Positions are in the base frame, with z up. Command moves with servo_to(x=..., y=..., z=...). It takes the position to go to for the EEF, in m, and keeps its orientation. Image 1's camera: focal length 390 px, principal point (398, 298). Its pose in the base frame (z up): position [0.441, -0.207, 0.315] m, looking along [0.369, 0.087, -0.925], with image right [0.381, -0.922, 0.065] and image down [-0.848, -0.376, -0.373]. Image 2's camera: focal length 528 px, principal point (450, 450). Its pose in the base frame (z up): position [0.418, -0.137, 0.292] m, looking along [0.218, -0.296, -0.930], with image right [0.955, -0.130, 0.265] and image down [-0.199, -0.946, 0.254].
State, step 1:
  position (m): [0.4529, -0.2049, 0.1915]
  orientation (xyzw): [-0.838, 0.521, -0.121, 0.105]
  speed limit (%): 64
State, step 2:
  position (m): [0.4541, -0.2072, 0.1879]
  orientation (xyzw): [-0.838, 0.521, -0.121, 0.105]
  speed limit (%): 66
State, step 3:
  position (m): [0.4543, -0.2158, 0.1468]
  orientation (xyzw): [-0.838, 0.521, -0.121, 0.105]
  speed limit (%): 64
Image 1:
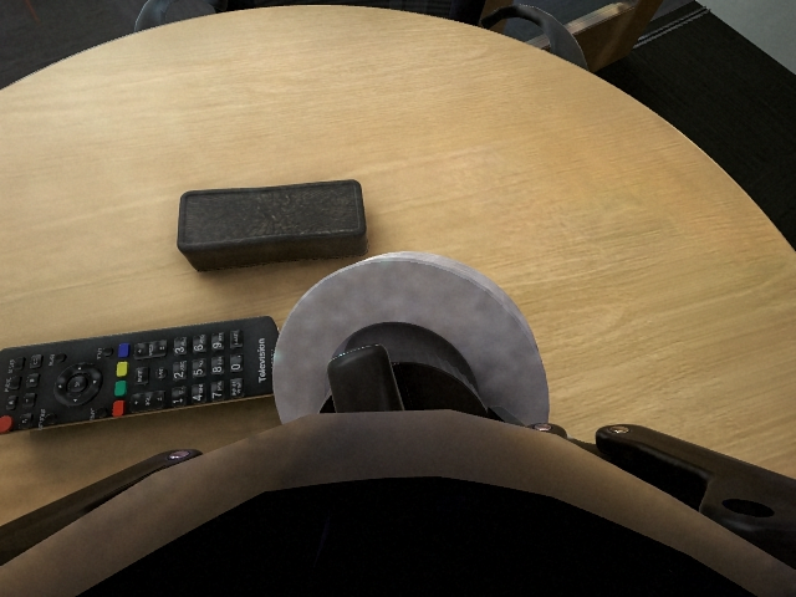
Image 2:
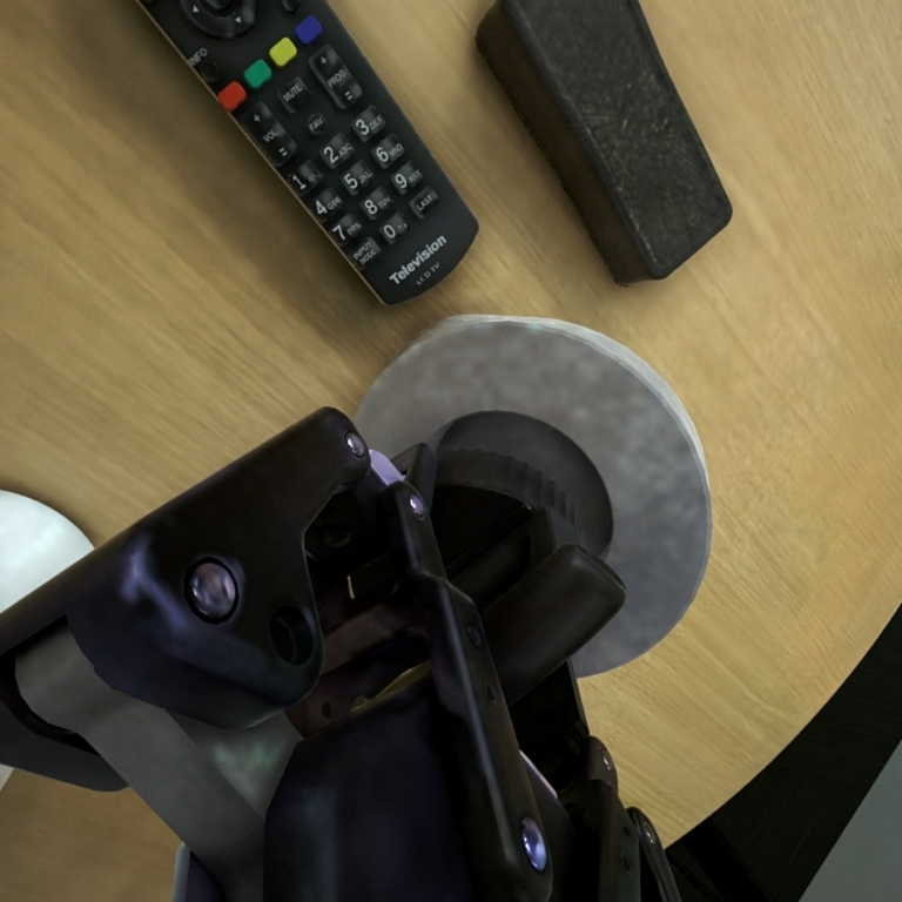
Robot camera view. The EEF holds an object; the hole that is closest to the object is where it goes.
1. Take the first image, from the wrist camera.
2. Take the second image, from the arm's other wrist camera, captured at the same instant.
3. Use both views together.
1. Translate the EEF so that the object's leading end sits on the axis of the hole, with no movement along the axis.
servo_to(x=0.4598, y=-0.2091, z=0.1507)

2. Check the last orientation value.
[-0.838, 0.521, -0.121, 0.105]

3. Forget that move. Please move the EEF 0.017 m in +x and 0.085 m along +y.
servo_to(x=0.4713, y=-0.1308, z=0.1468)
